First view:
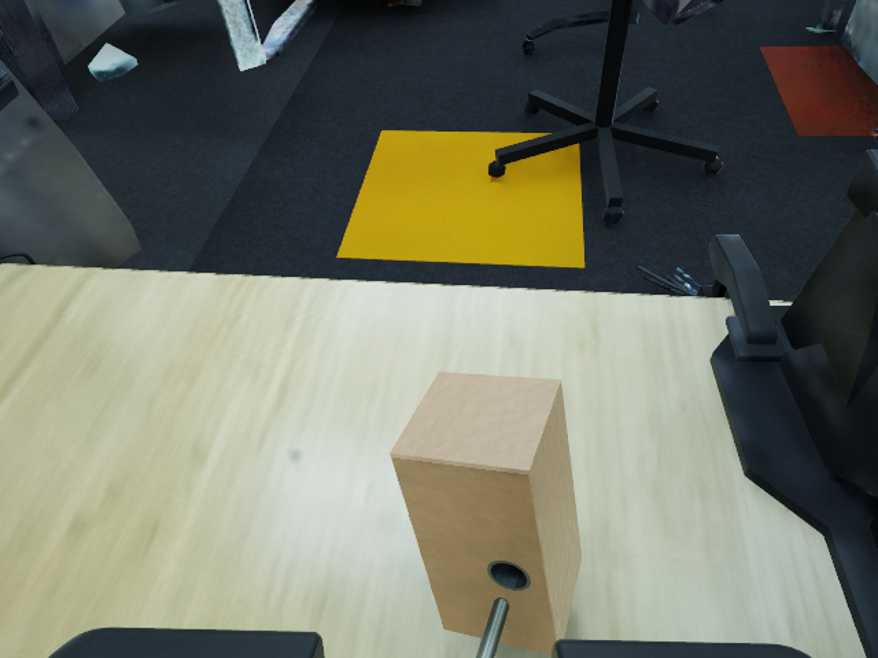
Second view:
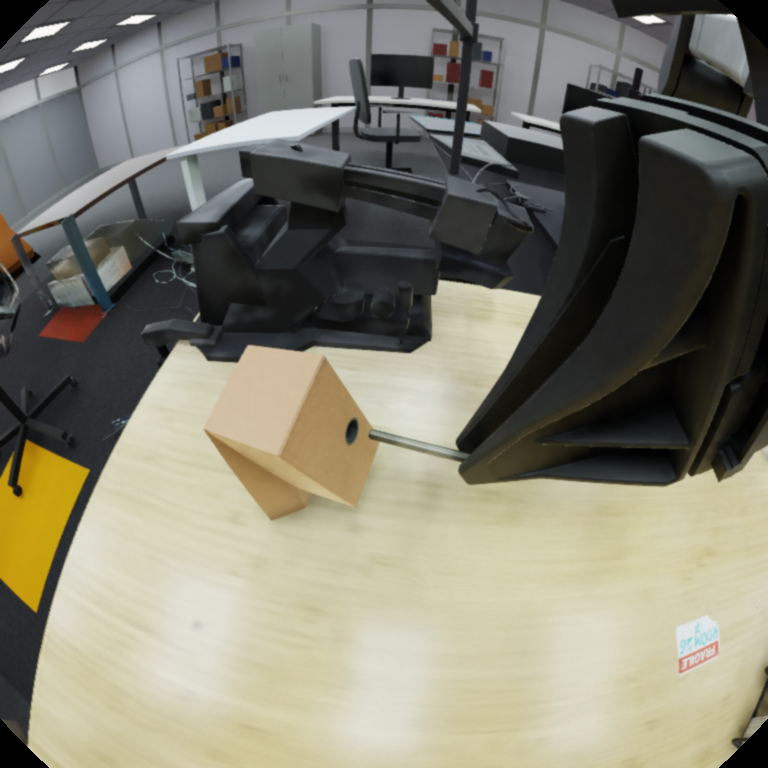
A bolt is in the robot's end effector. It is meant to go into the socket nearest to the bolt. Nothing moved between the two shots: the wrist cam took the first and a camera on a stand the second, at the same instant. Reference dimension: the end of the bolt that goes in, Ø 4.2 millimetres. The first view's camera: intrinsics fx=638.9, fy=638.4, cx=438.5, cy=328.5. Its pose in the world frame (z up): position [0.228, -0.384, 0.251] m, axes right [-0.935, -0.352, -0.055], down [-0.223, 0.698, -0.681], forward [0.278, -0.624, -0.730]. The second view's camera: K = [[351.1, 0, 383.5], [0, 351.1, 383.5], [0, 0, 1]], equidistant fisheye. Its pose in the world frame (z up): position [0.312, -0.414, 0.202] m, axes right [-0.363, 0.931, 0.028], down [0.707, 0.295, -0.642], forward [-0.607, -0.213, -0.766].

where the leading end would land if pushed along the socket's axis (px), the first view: [510, 575]
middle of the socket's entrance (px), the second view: [352, 431]
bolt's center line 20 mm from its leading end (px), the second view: [417, 445]
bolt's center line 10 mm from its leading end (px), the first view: [491, 637]
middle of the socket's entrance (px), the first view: [508, 575]
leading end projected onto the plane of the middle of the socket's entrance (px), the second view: [352, 429]
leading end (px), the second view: [369, 433]
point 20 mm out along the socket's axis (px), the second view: [397, 441]
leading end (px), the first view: [502, 601]
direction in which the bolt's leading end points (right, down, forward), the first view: [0.35, -0.60, 0.72]
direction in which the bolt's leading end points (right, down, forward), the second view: [-0.93, -0.20, 0.32]
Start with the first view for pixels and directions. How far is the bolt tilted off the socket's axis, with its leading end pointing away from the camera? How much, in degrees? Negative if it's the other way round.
-4
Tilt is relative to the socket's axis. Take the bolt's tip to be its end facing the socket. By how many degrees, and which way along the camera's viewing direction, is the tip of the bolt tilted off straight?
4° toward the camera
